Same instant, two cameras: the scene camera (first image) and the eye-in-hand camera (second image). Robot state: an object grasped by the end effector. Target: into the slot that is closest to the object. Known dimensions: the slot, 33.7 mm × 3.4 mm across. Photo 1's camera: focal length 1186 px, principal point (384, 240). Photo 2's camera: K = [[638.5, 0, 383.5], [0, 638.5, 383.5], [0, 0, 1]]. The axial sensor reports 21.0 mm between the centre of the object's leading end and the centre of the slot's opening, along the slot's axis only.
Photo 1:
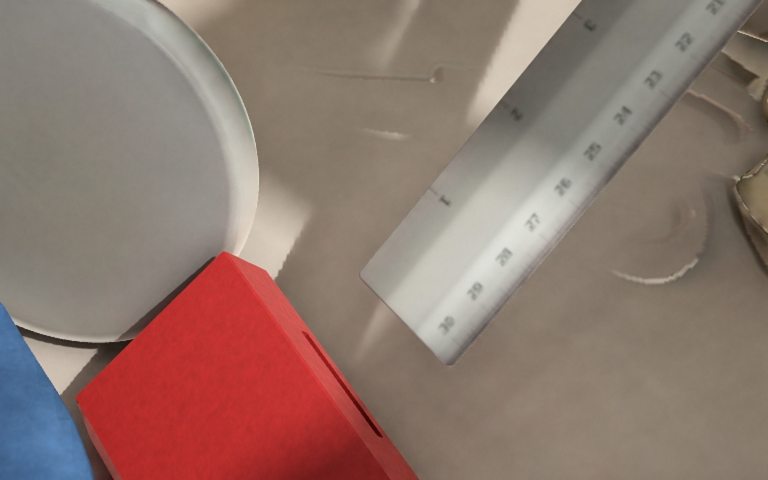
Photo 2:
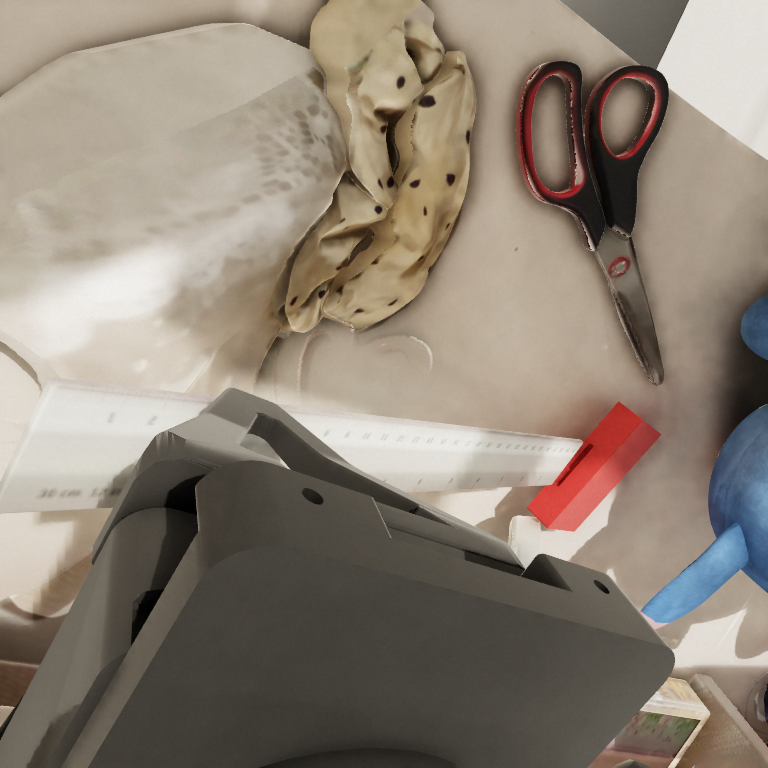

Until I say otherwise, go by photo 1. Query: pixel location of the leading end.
(402, 321)
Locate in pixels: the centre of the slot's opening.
(341, 382)
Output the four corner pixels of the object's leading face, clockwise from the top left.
(355, 275), (360, 277), (452, 369), (447, 368)
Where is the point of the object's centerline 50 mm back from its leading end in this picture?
(543, 152)
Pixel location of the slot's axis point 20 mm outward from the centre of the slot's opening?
(402, 324)
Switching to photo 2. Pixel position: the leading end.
(566, 462)
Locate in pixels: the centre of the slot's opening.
(574, 465)
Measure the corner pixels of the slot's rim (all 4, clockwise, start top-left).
(589, 442), (594, 446), (558, 487), (554, 483)
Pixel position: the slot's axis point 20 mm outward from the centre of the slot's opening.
(563, 460)
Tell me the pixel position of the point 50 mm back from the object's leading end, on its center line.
(533, 461)
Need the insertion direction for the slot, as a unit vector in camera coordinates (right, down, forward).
[0.56, 0.22, 0.80]
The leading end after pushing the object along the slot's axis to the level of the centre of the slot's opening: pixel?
(577, 466)
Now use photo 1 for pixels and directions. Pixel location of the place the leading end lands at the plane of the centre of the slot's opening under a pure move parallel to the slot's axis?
(337, 382)
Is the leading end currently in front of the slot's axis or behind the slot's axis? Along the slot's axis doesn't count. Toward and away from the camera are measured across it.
In front
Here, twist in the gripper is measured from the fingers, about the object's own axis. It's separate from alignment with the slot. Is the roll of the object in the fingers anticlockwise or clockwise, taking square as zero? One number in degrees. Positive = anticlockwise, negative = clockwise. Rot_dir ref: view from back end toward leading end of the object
0
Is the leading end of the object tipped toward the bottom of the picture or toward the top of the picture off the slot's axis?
Down
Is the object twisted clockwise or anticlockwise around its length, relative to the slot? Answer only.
Anticlockwise
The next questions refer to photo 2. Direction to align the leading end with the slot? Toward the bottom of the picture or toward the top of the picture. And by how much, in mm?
Up, 0.3 mm
